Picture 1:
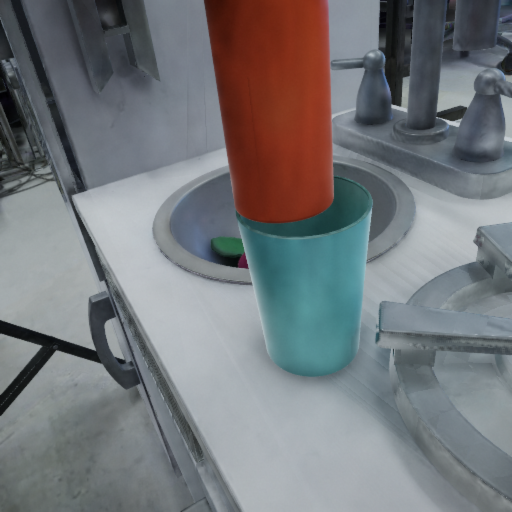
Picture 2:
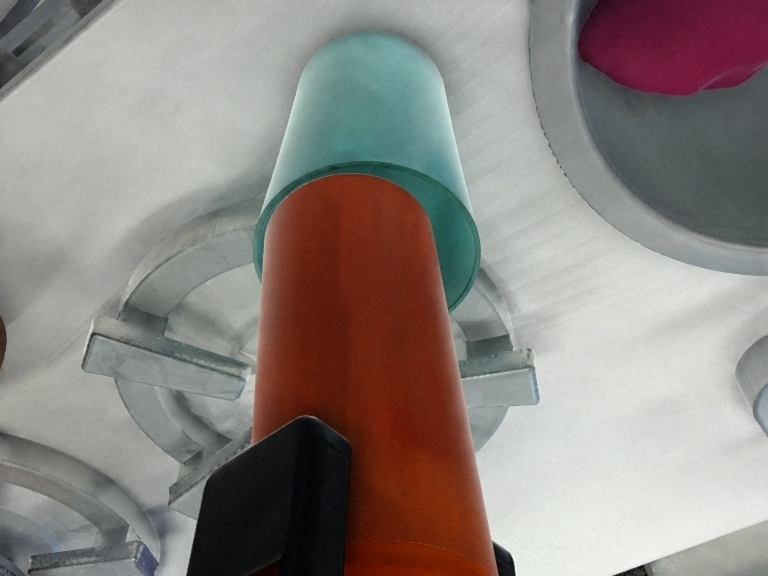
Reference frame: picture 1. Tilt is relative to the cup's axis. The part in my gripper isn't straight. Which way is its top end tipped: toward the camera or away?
Away from the camera.
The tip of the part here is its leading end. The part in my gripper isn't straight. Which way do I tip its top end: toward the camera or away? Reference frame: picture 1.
Toward the camera.
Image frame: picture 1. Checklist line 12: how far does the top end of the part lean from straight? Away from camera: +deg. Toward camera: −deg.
4.1°
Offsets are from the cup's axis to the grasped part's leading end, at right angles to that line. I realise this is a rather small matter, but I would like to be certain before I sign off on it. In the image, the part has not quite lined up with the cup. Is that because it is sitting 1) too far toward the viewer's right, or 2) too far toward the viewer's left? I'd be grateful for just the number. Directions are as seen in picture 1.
2
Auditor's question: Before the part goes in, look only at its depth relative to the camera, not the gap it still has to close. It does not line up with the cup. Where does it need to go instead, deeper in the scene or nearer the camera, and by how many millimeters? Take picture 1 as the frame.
Deeper in the scene, 2.7 mm
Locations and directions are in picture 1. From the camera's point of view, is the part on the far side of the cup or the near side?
The near side
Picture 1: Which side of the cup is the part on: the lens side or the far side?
the lens side
